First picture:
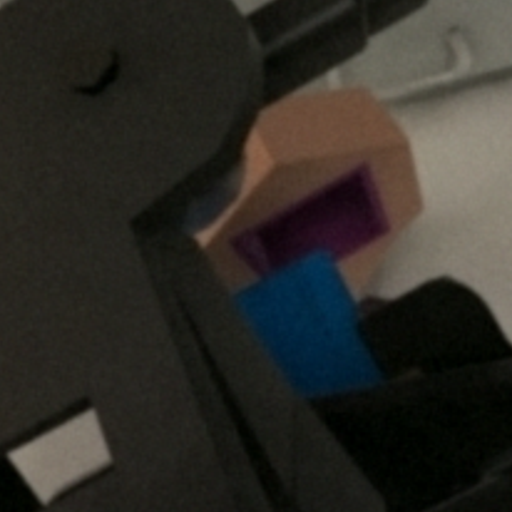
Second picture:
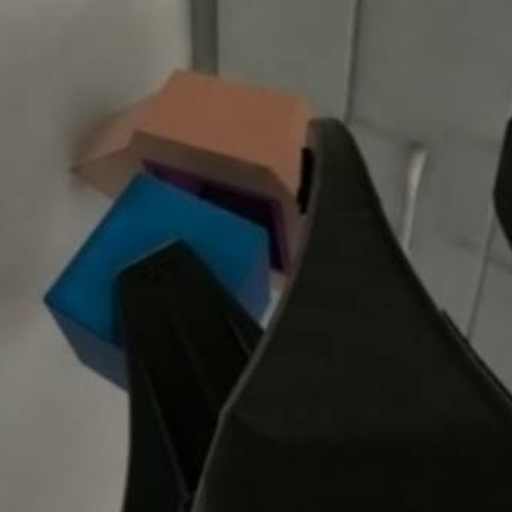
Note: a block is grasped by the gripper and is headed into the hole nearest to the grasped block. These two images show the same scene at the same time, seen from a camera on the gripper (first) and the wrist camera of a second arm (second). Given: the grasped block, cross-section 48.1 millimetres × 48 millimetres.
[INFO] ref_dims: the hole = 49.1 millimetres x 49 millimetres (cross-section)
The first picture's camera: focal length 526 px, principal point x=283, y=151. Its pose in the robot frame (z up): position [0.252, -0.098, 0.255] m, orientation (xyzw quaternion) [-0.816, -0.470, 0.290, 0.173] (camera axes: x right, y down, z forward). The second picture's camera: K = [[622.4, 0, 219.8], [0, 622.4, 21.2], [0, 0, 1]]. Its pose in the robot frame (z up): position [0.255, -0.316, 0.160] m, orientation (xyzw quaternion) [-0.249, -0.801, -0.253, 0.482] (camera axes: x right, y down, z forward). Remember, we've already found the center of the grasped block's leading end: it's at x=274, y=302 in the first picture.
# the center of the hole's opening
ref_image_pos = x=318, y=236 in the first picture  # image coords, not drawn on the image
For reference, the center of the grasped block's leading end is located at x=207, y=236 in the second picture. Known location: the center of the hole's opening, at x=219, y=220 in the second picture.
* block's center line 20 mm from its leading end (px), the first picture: x=298, y=355
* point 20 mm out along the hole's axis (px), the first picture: x=341, y=277
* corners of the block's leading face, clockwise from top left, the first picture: x=189, y=314, x=325, y=245, x=342, y=292, x=233, y=349
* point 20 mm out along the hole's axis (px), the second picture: x=196, y=266
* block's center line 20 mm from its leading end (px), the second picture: x=175, y=288
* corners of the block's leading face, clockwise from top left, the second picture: x=137, y=168, x=269, y=229, x=272, y=300, x=158, y=242
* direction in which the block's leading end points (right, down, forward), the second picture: [0.49, -0.61, 0.62]
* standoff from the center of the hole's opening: 19.3 mm
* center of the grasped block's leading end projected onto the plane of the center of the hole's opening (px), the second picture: x=229, y=190
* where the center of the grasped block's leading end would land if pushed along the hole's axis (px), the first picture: x=255, y=259

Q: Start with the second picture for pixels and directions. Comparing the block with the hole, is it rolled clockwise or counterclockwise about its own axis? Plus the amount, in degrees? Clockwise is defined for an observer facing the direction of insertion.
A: 5° clockwise

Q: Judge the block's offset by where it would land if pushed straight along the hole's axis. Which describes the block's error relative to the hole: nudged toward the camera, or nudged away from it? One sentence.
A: It's nudged toward the camera.

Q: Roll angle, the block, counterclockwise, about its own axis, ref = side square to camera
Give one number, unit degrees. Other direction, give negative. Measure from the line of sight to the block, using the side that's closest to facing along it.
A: 20

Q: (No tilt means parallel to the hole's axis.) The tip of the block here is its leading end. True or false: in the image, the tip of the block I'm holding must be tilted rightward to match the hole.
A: False

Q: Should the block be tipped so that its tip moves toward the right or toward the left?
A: Its tip should move toward the left.
